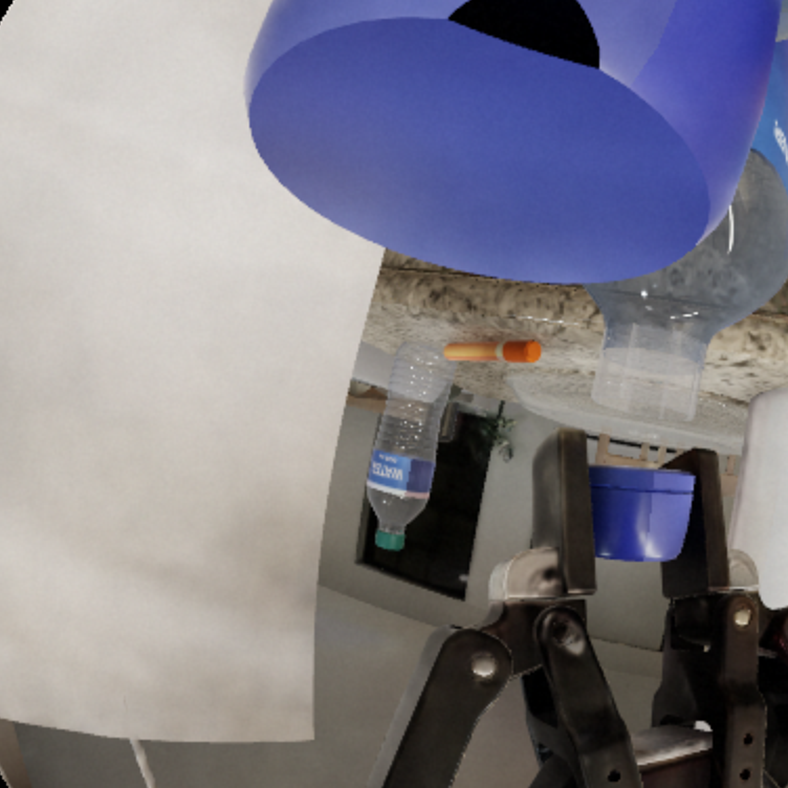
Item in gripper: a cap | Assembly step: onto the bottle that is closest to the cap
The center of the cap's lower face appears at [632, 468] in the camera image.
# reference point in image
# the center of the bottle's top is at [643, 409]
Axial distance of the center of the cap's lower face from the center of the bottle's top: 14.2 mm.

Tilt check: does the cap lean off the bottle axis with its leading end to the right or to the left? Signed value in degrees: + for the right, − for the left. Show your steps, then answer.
Leading end at [632, 468]
20 mm back along its center line: [626, 547]
If it were straight, that would be at [616, 546]
The difference has a component of 9.4 px to the right
At about 4.0 px/mm, that's 9.4 / 4.0 = 2.4 mm
Its back end leans asin(2.4 / 20) = 7° that way, so its leading end points to the left
So: -7
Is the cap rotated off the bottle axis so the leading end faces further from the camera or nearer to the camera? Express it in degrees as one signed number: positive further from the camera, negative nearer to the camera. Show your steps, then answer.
If it were straight, the cap would be seen about 89° from end-on
It's seen about 88° from end-on
Its back end leans 89 - 88 = 1° nearer to the camera, so its leading end points further from the camera
So: 1
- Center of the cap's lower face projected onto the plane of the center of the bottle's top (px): [642, 413]
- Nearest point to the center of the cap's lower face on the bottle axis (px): [631, 467]
